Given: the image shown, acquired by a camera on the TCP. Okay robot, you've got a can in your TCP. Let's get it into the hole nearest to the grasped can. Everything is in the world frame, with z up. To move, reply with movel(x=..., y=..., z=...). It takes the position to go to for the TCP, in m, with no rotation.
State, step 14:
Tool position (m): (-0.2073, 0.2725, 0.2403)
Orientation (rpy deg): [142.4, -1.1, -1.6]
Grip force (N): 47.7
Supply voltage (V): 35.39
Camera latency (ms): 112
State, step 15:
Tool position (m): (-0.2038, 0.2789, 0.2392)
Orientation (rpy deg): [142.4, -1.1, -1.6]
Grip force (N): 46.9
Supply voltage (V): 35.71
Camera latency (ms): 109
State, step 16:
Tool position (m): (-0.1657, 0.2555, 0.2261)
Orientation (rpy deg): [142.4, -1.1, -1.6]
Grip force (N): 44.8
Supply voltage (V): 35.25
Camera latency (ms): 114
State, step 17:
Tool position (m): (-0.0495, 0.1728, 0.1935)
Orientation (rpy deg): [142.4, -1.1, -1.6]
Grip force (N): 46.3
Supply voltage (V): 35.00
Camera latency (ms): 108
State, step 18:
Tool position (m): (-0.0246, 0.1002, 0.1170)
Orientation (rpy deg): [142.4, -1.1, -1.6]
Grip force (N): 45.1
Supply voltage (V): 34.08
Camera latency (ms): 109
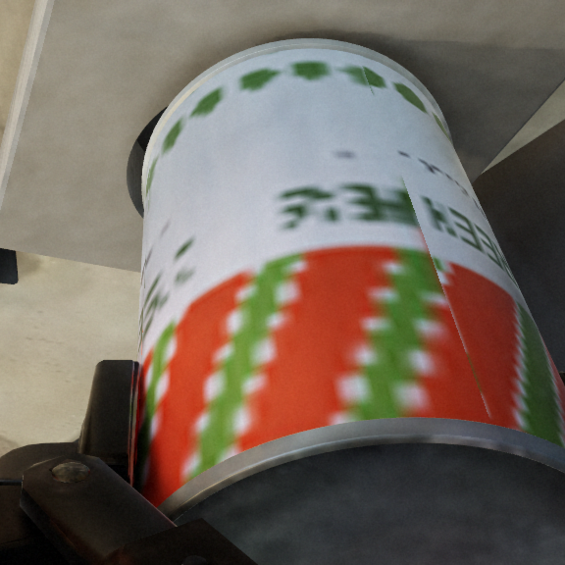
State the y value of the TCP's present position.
0.1002
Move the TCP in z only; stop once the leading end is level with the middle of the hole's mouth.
movel(x=-0.0246, y=0.1002, z=0.1015)
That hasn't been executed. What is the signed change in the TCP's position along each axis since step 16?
(0.1411, -0.1553, -0.1091)
